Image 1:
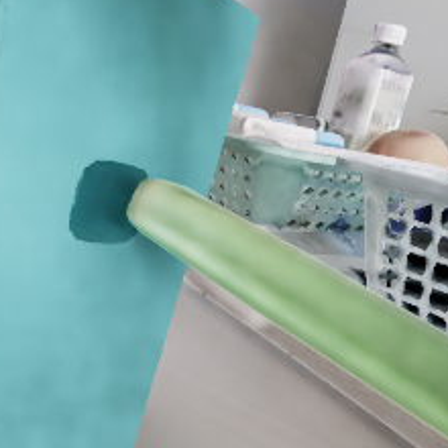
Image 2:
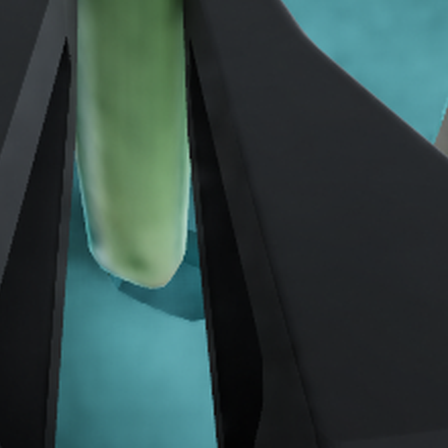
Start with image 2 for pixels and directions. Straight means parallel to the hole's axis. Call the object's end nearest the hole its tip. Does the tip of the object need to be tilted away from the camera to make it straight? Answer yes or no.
yes

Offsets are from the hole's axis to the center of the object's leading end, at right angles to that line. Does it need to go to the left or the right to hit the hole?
right

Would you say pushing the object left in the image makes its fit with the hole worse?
Yes
